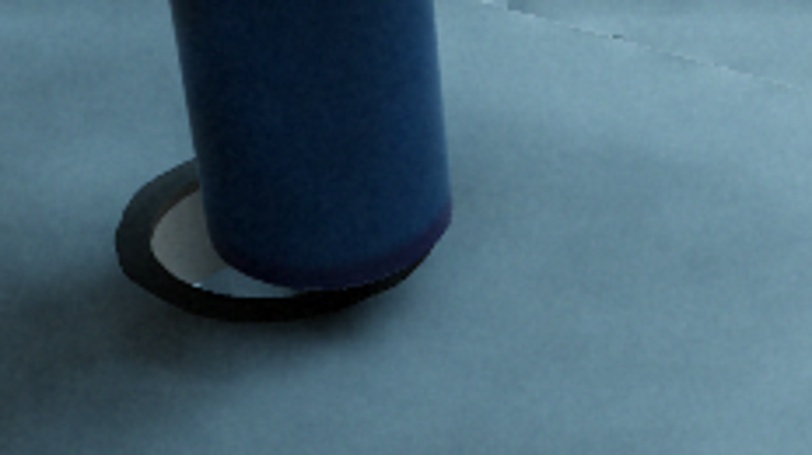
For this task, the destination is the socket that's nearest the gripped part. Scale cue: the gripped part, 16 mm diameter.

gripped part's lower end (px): (330, 218)
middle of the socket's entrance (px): (277, 225)
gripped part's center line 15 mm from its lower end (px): (304, 21)
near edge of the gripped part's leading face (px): (338, 294)
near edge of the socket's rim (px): (282, 297)
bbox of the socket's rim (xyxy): [149, 158, 403, 297]
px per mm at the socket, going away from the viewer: 8.1
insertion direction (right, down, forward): [0.05, 0.76, 0.65]
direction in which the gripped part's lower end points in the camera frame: [0.09, 0.72, 0.69]
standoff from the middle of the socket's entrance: 4.0 mm
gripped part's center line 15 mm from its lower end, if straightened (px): (314, 12)
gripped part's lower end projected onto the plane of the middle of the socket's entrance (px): (334, 270)
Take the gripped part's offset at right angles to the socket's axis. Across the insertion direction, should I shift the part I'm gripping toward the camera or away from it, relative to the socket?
I should shift it away from the camera.
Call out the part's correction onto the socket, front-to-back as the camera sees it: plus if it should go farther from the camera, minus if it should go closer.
+6.0 mm
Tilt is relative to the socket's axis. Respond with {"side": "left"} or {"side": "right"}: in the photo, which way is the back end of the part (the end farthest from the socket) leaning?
{"side": "left"}
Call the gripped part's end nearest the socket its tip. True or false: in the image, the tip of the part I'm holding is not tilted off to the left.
True
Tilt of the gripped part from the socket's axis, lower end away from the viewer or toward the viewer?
away
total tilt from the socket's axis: 4.2 degrees
